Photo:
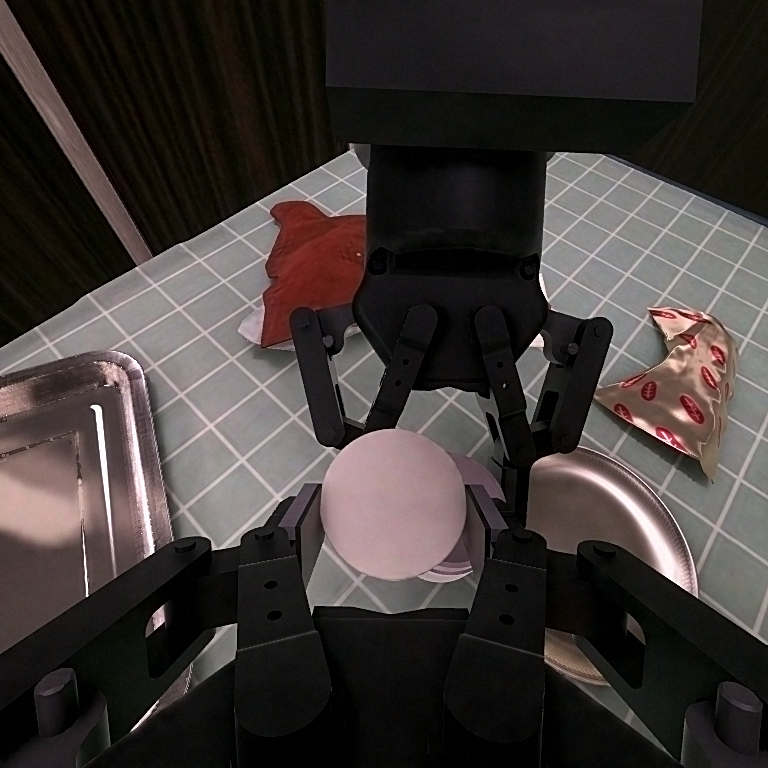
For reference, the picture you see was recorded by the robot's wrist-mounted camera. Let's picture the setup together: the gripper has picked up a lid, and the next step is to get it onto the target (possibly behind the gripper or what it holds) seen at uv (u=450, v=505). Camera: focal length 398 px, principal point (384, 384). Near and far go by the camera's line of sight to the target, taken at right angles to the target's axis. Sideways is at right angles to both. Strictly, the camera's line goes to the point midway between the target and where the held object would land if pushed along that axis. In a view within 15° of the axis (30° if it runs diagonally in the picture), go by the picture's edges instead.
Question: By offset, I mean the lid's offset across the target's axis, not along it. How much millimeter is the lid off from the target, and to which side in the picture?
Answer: 20.0 mm to the left
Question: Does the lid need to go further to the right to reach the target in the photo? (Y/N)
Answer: Y
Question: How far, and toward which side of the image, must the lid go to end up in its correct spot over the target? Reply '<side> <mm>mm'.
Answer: right 20.0mm
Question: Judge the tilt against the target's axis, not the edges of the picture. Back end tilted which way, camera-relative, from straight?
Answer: Toward the camera.
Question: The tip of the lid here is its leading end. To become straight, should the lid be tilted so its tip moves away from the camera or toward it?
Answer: It should be tilted so its tip moves toward the camera.
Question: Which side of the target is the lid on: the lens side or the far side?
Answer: the lens side
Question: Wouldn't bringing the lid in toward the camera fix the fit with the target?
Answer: No
